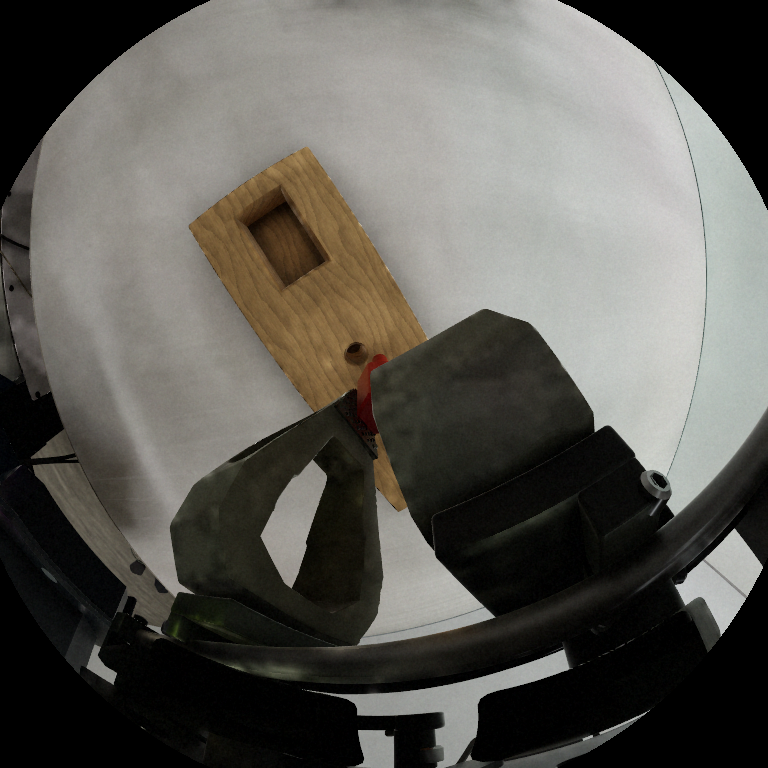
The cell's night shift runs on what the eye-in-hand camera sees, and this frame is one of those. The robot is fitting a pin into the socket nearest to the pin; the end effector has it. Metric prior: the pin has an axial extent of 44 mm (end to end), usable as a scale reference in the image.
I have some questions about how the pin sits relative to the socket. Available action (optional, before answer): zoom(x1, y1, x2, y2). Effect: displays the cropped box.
zoom(310, 300, 420, 410)
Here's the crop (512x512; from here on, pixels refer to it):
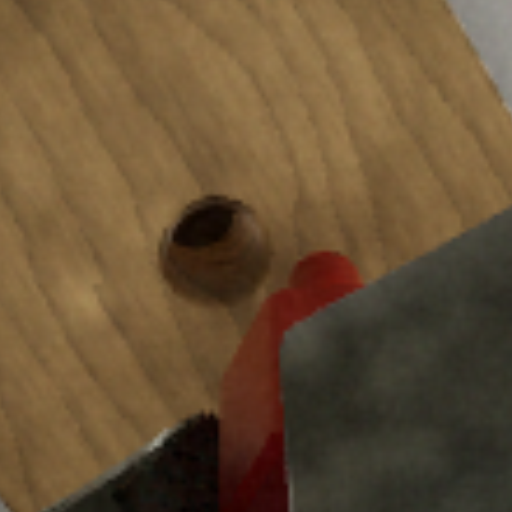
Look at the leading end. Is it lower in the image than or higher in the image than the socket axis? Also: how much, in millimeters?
1.1 mm lower
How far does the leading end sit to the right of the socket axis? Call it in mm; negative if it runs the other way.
10.0
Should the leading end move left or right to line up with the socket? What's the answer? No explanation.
left
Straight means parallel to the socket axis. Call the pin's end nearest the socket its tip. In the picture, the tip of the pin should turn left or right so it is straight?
left
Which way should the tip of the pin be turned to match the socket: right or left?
Left
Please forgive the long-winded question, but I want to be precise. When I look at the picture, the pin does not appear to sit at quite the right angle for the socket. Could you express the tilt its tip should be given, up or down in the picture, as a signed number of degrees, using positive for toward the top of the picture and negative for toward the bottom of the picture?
-11°
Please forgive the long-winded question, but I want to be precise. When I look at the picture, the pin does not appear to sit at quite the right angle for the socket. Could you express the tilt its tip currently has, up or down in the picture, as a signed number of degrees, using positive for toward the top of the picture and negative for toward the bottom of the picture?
+11°
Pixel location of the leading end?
(321, 264)
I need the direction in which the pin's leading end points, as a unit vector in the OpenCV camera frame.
[-0.07, -0.49, 0.87]
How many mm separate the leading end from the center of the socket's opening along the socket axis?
Can't tell exactly when looking along the axis: probably 0 to 8 mm. A look from the side would settle it.
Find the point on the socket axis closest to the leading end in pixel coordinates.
(217, 257)
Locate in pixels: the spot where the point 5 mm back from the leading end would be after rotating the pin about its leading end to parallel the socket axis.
(331, 276)
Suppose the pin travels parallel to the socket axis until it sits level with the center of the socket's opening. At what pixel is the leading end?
(318, 260)
